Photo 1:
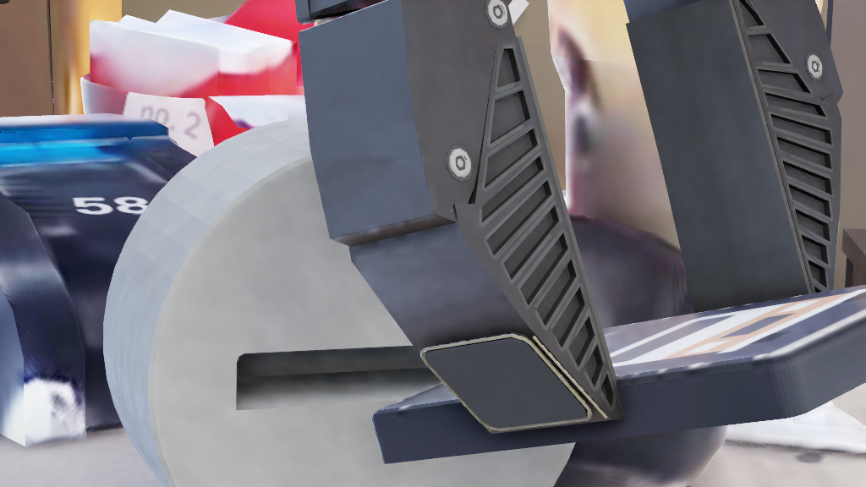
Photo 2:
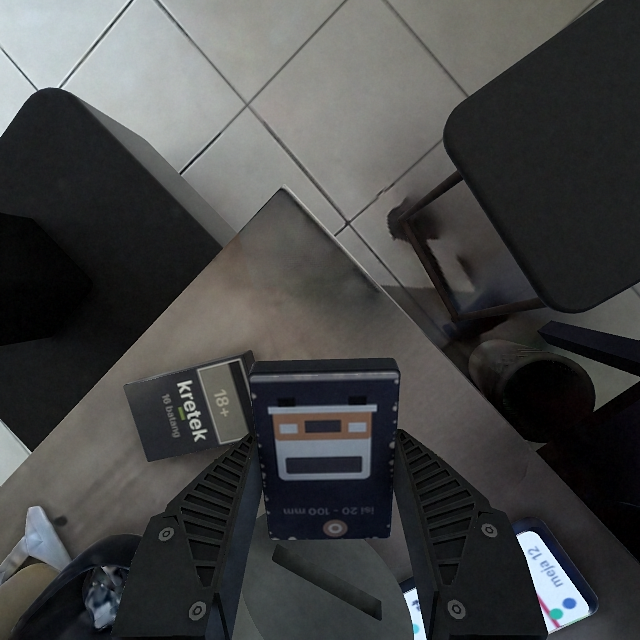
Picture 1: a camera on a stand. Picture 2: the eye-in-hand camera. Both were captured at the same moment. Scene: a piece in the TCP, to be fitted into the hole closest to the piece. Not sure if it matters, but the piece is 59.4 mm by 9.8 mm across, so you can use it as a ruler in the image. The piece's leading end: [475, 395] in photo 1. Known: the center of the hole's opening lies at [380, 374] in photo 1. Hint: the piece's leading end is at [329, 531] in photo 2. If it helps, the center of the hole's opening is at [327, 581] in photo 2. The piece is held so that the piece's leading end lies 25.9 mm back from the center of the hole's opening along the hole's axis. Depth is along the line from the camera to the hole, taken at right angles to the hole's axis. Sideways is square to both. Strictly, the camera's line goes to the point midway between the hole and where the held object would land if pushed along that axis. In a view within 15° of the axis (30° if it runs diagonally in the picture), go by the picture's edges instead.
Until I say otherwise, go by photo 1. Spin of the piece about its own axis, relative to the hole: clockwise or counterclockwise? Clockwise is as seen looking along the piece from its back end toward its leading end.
Counterclockwise
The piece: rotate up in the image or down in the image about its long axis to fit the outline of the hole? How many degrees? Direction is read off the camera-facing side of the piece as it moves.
11 degrees up
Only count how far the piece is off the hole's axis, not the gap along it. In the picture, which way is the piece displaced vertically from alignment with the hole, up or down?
Up
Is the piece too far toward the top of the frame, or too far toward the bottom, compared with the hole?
Too far toward the top
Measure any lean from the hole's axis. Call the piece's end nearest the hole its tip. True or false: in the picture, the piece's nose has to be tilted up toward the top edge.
True
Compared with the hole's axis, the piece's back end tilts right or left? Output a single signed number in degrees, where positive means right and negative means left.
25
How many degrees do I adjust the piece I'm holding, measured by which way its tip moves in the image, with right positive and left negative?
25°
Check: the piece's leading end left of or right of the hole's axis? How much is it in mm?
10.9 mm right
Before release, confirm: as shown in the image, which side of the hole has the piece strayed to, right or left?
Right
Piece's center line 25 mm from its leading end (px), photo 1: [570, 382]
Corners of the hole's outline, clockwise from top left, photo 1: [236, 353], [518, 340], [516, 393], [236, 410]
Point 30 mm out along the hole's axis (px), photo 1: [430, 409]
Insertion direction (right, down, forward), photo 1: [-0.35, -0.16, 0.92]
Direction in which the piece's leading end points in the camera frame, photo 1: [-0.69, 0.16, 0.71]
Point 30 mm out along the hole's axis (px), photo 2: [353, 534]
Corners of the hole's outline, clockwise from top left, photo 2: [276, 543], [381, 601], [382, 622], [270, 560]
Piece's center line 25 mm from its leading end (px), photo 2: [328, 495]
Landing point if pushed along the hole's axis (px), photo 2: [307, 572]
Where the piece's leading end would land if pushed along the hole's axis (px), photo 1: [430, 367]
